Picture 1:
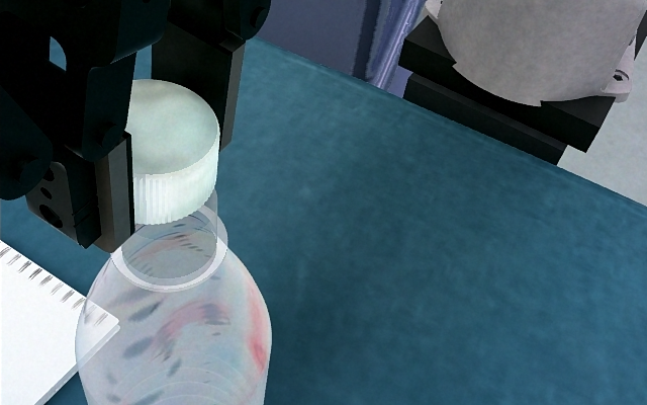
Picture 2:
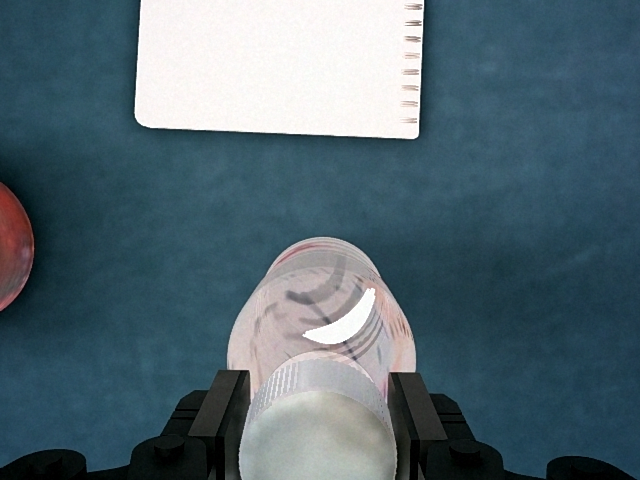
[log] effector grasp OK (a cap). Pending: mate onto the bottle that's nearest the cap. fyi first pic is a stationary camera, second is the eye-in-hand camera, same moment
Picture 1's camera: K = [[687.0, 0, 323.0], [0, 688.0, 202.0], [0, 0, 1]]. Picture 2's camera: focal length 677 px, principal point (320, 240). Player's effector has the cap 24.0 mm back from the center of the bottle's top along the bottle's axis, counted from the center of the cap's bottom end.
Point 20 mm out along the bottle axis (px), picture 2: (319, 440)
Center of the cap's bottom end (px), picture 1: (150, 173)
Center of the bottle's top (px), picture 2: (320, 411)
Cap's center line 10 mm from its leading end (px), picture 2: (318, 447)
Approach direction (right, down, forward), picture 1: [-0.13, 0.65, 0.75]

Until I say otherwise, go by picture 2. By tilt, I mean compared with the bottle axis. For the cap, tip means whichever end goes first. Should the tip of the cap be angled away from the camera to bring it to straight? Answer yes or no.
yes

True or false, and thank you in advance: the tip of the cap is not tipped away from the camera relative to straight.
True
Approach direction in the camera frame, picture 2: [0.01, -0.08, 1.00]
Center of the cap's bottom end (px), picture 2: (318, 427)
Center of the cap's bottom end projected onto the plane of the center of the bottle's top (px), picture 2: (319, 394)
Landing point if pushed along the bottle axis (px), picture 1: (156, 232)

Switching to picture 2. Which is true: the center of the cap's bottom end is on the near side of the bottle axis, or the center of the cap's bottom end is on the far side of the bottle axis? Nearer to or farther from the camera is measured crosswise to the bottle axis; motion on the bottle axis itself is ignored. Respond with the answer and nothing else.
Near side
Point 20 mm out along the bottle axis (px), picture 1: (166, 191)
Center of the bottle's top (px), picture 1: (169, 239)

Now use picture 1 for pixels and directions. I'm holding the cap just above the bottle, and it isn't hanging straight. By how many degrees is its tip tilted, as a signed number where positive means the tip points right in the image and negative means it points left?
-3°

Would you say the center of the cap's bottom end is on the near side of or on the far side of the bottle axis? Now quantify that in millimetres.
2.9 mm to the far side
